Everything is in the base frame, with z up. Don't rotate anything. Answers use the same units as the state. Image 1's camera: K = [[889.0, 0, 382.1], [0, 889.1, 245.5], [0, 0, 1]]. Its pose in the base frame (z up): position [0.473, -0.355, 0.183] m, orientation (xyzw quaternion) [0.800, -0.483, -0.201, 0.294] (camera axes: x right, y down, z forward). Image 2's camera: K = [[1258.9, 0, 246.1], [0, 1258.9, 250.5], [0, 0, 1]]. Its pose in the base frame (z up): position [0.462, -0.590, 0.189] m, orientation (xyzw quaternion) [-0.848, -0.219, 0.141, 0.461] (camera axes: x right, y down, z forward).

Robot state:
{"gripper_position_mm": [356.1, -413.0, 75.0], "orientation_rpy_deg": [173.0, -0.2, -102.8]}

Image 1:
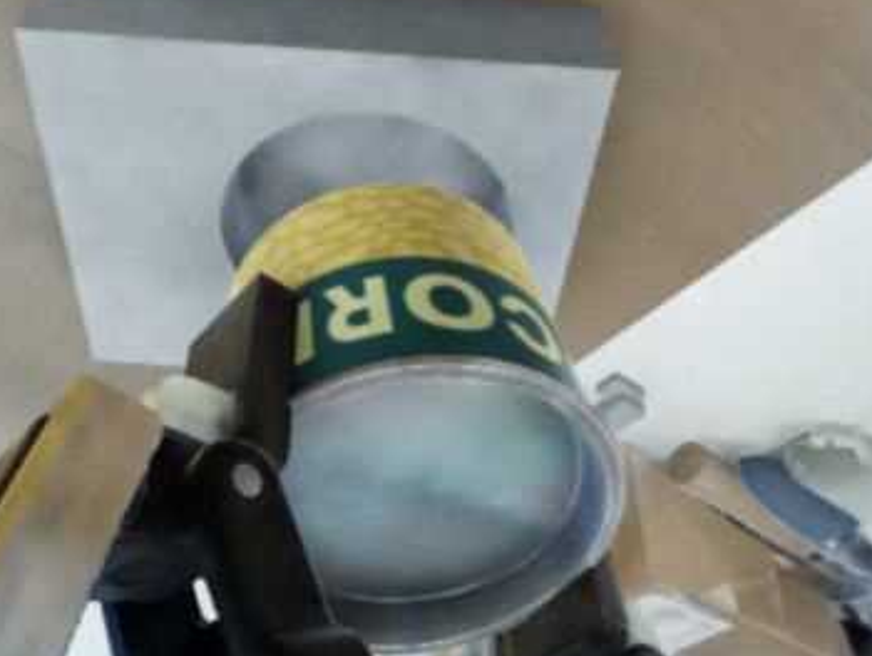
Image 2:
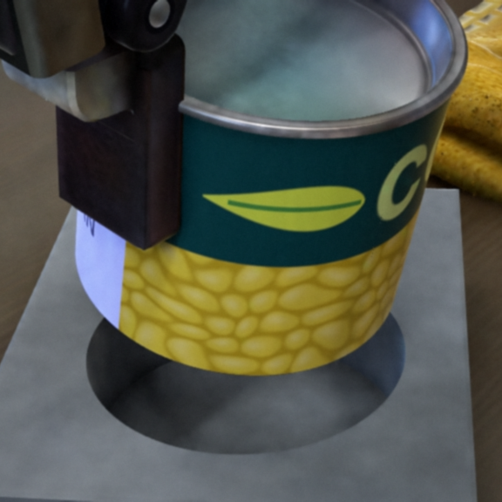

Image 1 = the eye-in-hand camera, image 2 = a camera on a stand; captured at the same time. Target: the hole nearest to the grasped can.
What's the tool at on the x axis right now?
356.1

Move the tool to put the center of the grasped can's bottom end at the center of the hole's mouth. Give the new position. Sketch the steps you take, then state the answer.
Now at [356.1, -413.0, 75.0]
Move by [-1.7, 4.3, -25.3]
x: 356.1 - 1.7 = 354.4
y: -413.0 + 4.3 = -408.7
z: 75.0 - 25.3 = 49.7
=> [354.4, -408.7, 49.7]
